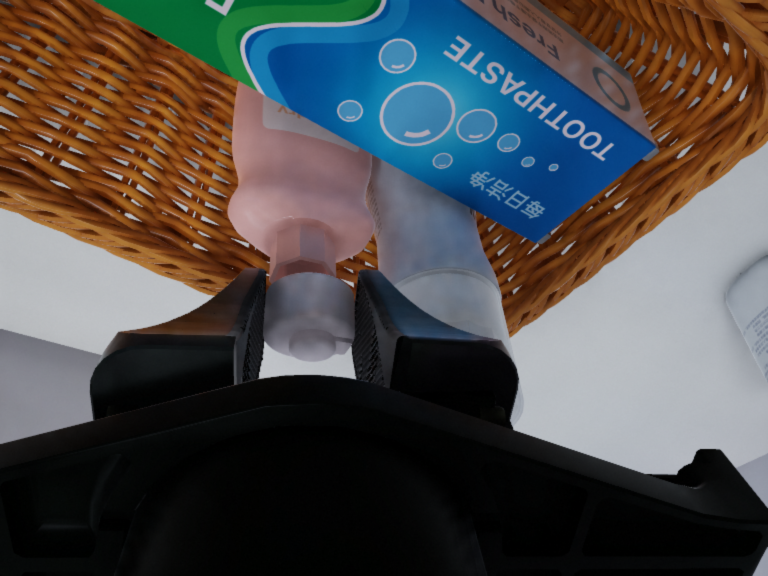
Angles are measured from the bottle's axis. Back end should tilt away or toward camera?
toward
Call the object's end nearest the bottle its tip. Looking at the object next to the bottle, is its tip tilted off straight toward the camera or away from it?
Its tip is tilted off toward the camera.
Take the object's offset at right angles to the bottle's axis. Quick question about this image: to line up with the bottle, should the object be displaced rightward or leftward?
It should be displaced leftward.
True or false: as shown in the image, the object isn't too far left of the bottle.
True
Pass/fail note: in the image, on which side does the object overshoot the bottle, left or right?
Right
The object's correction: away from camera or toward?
Away from the camera.
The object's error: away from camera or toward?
Toward the camera.
